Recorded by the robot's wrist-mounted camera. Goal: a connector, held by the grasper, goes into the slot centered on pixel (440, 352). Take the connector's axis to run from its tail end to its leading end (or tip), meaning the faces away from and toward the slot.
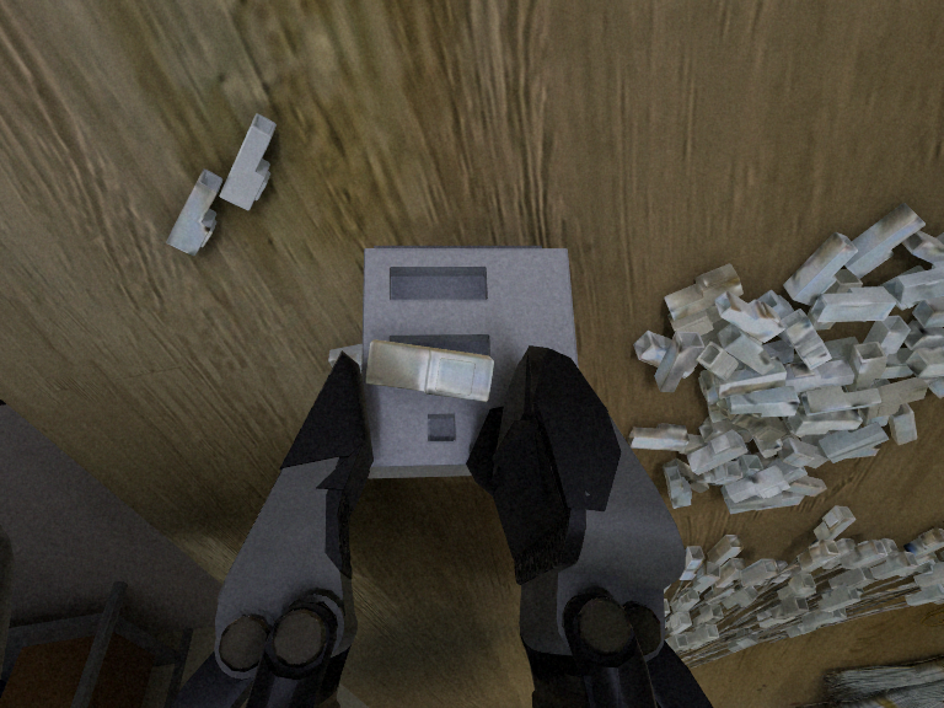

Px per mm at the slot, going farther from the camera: 3.6
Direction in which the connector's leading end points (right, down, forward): [-0.08, -0.10, 0.99]
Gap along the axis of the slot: 25 mm
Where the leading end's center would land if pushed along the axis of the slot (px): (428, 395)
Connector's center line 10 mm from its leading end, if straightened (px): (429, 353)
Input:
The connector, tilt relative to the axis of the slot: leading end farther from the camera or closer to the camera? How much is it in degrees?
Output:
23° farther
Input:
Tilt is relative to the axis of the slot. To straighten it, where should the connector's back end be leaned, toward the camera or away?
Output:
It should be leaned away from the camera.
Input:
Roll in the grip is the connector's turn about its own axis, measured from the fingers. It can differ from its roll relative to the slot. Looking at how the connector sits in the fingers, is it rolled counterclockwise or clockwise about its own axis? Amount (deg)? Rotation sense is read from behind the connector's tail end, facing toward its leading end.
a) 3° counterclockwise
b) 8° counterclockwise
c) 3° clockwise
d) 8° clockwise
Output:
d
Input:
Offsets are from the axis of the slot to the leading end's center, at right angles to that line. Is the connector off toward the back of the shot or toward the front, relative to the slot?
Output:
Toward the front
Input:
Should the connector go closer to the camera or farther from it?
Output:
Farther
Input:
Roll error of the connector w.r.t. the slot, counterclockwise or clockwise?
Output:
Clockwise
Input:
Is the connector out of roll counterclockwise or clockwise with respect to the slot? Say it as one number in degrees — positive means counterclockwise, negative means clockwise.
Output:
-9
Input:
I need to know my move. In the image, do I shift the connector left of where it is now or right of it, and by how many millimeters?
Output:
Right of it, 2 mm
